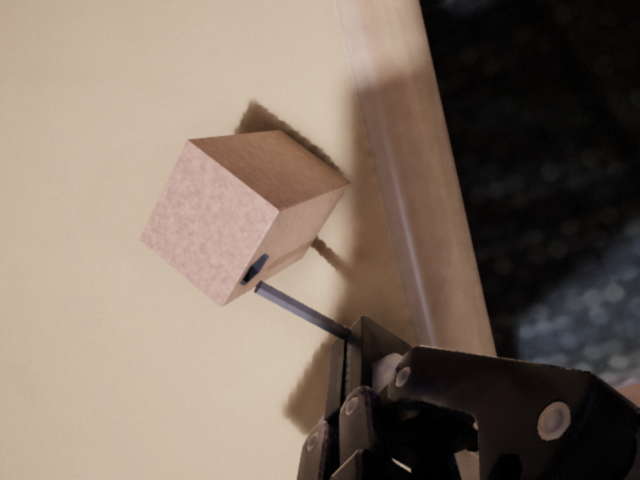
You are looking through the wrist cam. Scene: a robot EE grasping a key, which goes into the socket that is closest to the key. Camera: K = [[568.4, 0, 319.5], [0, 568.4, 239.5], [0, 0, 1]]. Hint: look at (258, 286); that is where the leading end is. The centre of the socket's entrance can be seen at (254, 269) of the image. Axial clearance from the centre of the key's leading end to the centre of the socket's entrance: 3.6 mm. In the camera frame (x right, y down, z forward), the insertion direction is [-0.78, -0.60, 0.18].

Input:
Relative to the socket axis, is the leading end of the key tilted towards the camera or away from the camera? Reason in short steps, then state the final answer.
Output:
If it were straight, the key would be seen about 77° from end-on
It's seen about 107° from end-on
Its tail end leans 107 - 77 = 30° away from the camera, so its leading end points towards the camera
Answer: Towards

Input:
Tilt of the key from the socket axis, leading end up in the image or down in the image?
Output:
Down

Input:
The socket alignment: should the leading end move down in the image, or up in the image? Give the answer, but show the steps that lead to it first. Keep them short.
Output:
Leading end at (258, 286), socket at (254, 269)
Gap along the axis ≈ 3.6 mm
Pushed straight in, it lands at (248, 279)
Its miss has a component of 11.0 px down in the image
Scale that way ≈ 3.48 px/mm
Offset = 11.0 / 3.48 = 3.2 mm
Answer: Up

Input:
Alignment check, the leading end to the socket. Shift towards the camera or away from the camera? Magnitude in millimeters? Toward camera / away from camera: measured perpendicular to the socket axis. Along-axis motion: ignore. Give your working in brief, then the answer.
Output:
Leading end at (258, 286), socket at (254, 269)
Gap along the axis ≈ 3.6 mm
Pushed straight in, it lands at (248, 279)
Its miss has a component of 1.3 px away from the camera
Scale that way ≈ 0.82 px/mm
Offset = 1.3 / 0.82 = 1.6 mm
Answer: Towards, 1.6 mm
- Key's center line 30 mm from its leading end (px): (340, 331)
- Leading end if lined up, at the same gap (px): (264, 277)
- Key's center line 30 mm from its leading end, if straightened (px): (339, 352)
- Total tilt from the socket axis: 31 deg
